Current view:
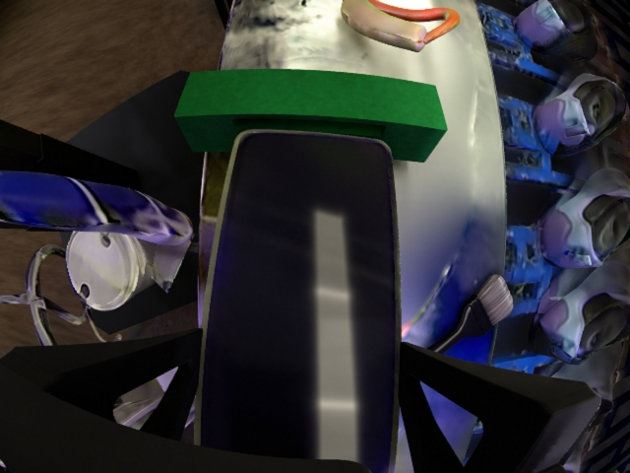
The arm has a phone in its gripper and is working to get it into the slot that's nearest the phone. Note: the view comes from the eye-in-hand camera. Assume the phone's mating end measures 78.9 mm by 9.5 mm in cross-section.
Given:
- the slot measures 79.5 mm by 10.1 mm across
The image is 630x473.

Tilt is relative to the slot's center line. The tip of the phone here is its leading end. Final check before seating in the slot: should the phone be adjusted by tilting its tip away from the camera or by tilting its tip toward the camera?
It should be adjusted by tilting its tip 4° toward the camera.
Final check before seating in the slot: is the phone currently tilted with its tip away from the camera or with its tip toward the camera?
It is tilted with its tip 4° away from the camera.
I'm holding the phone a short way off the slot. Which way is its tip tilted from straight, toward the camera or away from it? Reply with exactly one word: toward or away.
away
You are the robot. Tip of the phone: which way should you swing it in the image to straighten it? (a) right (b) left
b
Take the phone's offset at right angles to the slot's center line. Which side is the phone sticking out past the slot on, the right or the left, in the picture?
right
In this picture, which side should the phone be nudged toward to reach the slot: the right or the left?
It should be nudged toward the left.
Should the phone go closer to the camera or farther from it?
Closer
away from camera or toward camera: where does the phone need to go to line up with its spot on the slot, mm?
toward camera, 2.2 mm
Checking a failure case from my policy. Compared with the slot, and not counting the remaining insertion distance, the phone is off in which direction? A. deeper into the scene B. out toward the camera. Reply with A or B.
A
